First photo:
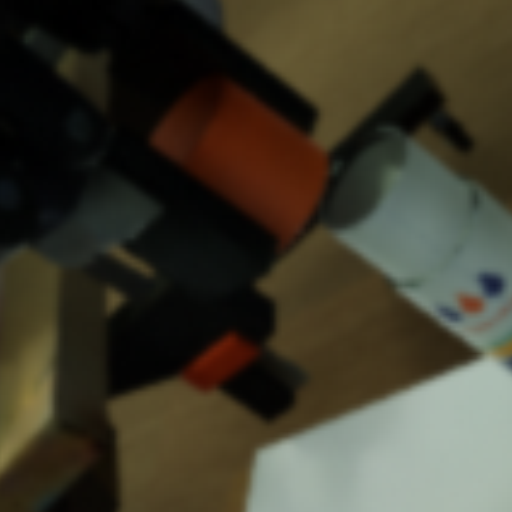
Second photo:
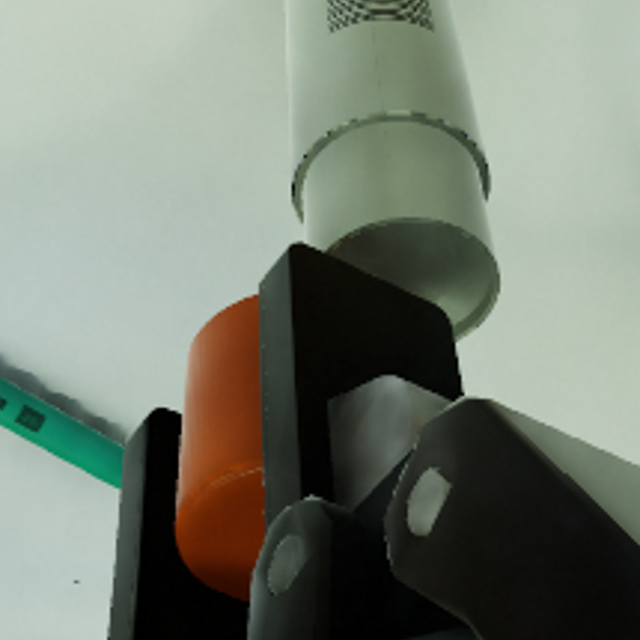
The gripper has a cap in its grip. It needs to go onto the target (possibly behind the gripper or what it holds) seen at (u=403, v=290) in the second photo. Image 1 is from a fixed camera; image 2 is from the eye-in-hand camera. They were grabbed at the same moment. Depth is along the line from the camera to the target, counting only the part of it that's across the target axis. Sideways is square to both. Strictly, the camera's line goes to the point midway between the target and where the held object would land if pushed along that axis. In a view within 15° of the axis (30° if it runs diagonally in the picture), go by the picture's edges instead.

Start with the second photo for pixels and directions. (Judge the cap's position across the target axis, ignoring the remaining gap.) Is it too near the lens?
No
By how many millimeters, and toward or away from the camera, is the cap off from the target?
2 mm away from the camera.
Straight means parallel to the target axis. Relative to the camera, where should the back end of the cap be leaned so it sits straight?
Away from the camera
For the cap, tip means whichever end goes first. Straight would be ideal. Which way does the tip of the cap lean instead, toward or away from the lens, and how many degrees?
Away from the lens, 2°
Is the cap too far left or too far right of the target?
left
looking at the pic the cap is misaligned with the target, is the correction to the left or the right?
to the right
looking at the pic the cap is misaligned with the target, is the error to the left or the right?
to the left
